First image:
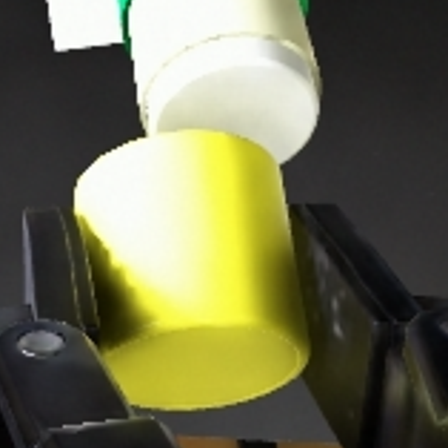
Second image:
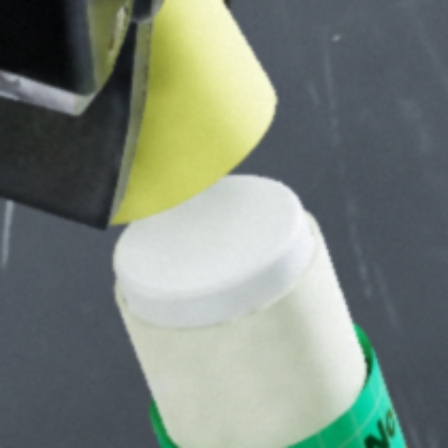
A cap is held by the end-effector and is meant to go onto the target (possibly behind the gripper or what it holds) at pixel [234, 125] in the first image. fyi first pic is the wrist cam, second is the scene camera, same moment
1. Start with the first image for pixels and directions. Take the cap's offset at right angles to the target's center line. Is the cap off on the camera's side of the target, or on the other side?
the other side
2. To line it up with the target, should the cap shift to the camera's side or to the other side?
the camera's side
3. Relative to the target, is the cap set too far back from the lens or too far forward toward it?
Too far back from the lens, 4 mm.
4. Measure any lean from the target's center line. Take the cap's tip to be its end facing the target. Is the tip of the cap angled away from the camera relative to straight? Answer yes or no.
no
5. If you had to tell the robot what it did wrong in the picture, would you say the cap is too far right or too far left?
I'd say it's too far left.
